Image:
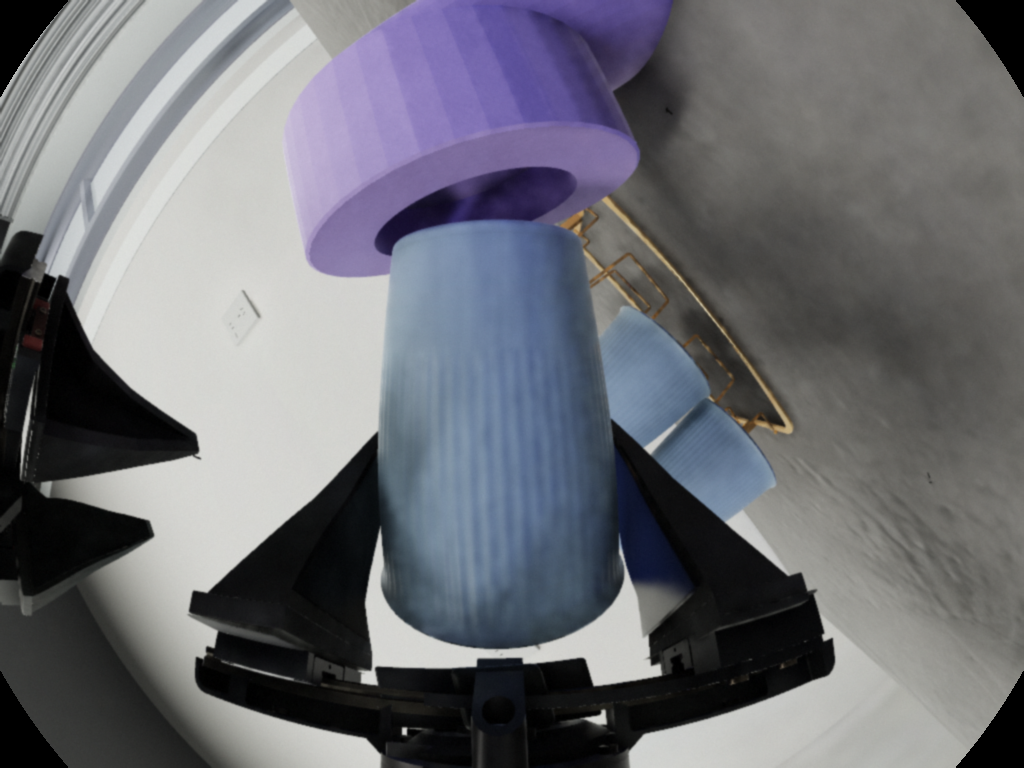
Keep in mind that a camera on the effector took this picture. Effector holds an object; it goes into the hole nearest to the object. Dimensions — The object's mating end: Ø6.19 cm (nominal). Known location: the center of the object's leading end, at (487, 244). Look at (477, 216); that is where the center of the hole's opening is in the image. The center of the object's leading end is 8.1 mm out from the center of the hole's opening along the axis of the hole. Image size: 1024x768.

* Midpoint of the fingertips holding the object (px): (497, 431)
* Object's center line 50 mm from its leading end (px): (493, 405)
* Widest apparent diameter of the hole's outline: 212 px
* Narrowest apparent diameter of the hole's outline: 63 px
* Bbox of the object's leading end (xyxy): [392, 218, 581, 261]
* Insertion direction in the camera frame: [-0.31, -0.94, -0.12]
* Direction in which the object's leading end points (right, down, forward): [-0.04, -0.99, -0.12]
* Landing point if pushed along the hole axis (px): (479, 220)
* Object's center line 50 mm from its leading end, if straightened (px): (537, 397)
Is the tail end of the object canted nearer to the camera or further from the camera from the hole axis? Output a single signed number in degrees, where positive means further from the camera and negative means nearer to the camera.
-0.5
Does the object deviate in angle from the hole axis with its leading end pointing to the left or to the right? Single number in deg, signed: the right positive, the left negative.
15.9
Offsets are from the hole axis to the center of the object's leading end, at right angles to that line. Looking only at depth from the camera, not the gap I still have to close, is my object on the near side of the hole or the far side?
It's on the far side.
